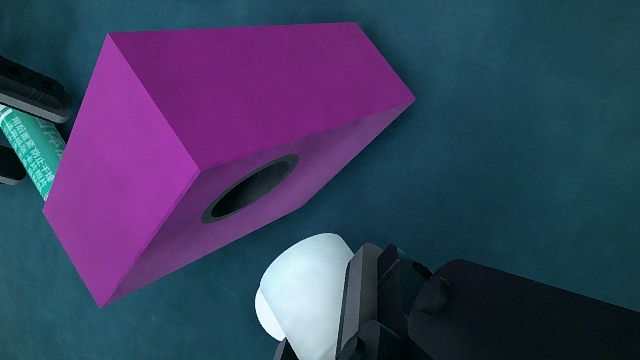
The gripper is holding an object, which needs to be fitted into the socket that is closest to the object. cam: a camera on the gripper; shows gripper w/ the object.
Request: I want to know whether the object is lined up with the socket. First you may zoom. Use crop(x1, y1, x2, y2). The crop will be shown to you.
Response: crop(110, 60, 410, 360)
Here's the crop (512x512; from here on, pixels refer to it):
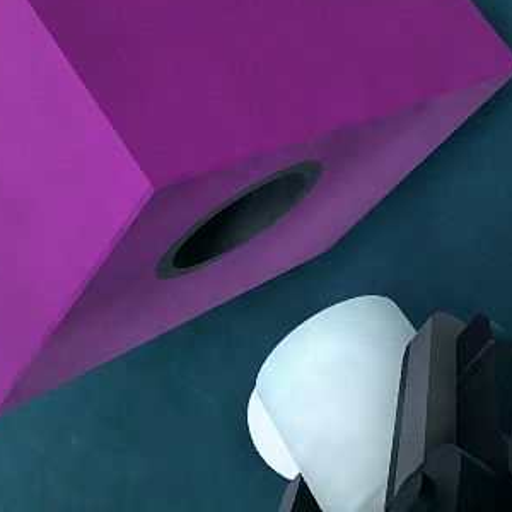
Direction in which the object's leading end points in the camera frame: [-0.51, -0.65, 0.56]

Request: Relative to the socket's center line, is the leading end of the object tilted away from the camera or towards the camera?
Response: Away

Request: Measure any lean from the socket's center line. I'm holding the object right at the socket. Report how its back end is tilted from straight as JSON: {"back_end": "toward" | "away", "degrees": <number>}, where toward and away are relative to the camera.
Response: {"back_end": "toward", "degrees": 24}
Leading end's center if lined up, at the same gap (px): (332, 351)

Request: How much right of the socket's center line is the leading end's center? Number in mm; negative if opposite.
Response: -0.4
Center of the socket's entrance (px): (242, 221)
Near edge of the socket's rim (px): (230, 204)
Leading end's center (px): (329, 352)

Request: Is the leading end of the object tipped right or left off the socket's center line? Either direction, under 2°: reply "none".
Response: none
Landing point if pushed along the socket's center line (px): (237, 219)
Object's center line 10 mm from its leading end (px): (363, 404)
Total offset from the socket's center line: 2.8 mm
